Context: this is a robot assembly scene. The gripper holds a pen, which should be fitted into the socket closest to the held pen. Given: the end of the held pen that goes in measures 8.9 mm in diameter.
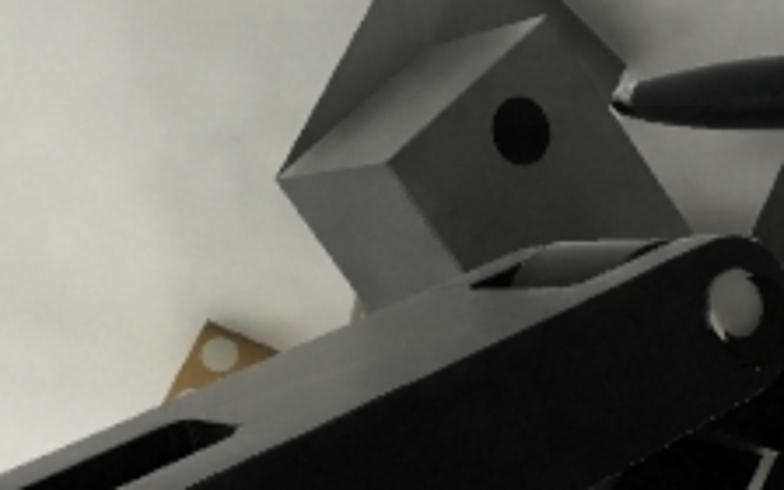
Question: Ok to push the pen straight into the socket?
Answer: Not yet. Swing the pen's rear end 4 degrees toward the top of the picture and 3 degrees further from the camera, pivoting on its leading end. Move the pen 1.7 mm toward the bottom of the picture and 1.6 mm nearer to the camera. Then slide it straight in.
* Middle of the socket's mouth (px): [521, 131]
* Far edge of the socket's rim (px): [549, 126]
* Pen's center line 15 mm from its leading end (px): [686, 98]
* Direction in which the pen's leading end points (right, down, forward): [-0.46, 0.14, 0.87]
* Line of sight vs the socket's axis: 34 degrees
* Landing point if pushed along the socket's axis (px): [528, 118]
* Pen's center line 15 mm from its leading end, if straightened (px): [690, 89]
